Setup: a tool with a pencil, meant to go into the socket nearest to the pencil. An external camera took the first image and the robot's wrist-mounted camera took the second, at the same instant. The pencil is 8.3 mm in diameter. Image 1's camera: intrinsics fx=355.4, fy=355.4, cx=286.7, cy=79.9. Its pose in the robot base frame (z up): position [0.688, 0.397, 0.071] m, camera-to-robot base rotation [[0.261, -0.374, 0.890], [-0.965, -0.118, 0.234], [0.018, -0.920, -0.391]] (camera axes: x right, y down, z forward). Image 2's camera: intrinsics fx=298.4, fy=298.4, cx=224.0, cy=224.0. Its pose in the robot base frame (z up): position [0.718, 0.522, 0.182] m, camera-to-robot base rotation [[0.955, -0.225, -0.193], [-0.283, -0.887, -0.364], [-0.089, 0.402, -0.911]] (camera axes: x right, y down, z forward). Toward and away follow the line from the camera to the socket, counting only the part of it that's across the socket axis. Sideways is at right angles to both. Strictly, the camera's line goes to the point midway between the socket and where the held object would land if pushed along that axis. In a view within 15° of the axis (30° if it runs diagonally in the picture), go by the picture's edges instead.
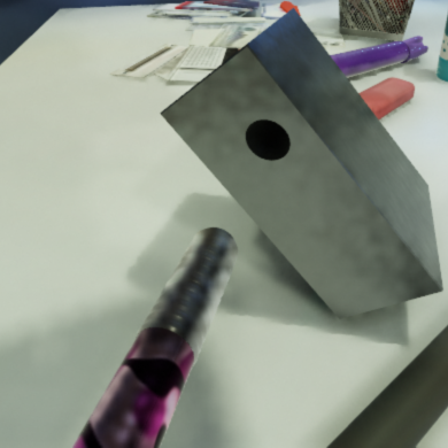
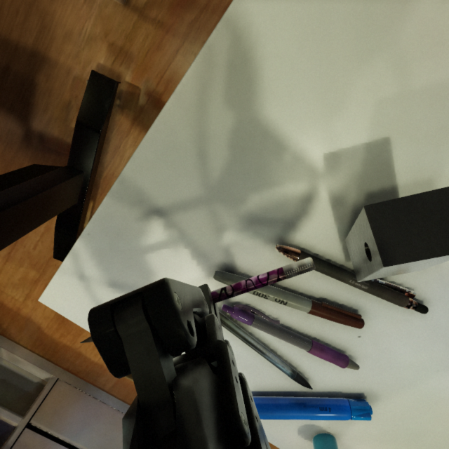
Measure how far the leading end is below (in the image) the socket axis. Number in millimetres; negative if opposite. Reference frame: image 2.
0.1
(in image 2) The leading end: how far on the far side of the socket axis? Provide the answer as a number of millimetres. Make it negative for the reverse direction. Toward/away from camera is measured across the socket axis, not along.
1.9
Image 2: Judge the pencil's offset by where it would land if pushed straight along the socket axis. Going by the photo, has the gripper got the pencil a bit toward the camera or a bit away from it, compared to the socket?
A bit away from the camera, 1.9 mm.
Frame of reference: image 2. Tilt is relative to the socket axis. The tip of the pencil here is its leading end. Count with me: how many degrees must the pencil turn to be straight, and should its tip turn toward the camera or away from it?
2 degrees, toward the camera.
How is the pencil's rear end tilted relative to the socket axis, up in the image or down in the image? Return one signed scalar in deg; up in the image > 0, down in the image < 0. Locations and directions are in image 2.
-8
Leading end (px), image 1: x=217, y=244
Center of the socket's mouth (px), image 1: x=267, y=140
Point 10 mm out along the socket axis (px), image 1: x=253, y=163
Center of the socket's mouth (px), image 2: x=367, y=251
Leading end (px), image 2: x=313, y=262
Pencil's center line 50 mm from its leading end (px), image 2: x=237, y=288
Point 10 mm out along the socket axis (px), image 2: x=350, y=255
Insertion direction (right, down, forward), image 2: [0.96, -0.23, -0.19]
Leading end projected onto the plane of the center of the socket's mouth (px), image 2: x=367, y=252
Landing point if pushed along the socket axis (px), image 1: x=271, y=146
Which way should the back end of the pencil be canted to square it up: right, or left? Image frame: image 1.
It should be canted left.
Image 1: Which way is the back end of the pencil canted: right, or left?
It's canted right.
